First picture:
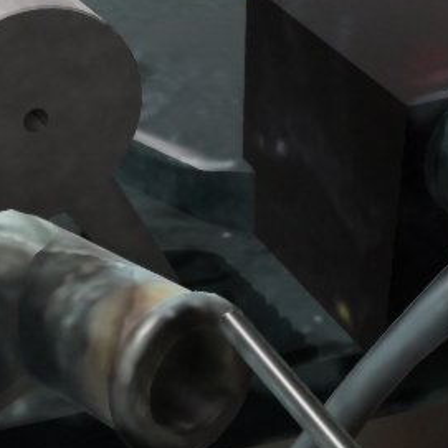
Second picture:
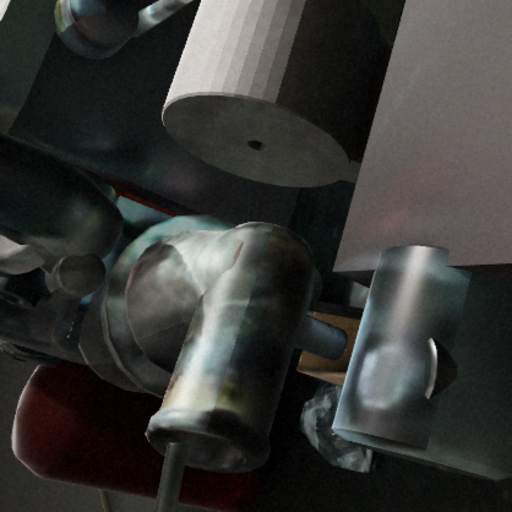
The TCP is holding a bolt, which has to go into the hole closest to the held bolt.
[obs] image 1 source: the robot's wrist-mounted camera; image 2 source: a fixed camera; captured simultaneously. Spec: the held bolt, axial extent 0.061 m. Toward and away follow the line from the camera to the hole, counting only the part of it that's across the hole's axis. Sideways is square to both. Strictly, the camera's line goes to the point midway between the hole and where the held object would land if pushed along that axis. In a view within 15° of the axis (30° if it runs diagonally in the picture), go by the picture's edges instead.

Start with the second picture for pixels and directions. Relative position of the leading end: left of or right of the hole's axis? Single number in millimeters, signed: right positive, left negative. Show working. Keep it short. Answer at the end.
Leading end at (178, 443), hole at (257, 145)
Gap along the axis ≈ 71.7 mm
Pushed straight in, it lands at (265, 147)
Its miss has a component of 7.6 px right
Scale that way ≈ 4.21 px/mm
Offset = 7.6 / 4.21 = 1.8 mm
So: 1.8
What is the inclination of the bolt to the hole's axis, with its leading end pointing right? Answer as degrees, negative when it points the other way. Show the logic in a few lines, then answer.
Leading end at (178, 443)
10 mm back along its center line: (168, 492)
If it were straight, that would be at (164, 491)
The difference has a component of 4.8 px right
At about 5.0 px/mm, that's 4.8 / 5.0 = 1.0 mm
Its back end leans asin(1.0 / 10) = 6° that way, so its leading end points left
So: -6
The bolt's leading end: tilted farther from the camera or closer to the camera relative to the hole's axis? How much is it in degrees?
2 deg closer
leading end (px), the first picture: (228, 319)
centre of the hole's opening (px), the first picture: (35, 120)
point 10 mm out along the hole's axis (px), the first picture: (57, 142)
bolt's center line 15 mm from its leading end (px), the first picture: (282, 381)
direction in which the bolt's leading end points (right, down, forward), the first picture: [-0.50, -0.54, 0.67]
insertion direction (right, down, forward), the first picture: [-0.49, -0.47, 0.74]
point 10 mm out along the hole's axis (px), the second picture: (246, 182)
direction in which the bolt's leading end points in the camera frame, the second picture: [0.08, -0.94, 0.33]
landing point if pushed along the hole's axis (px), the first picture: (41, 125)
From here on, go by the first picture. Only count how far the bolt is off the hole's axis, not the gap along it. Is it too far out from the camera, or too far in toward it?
Too far out from the camera, 1.8 mm.
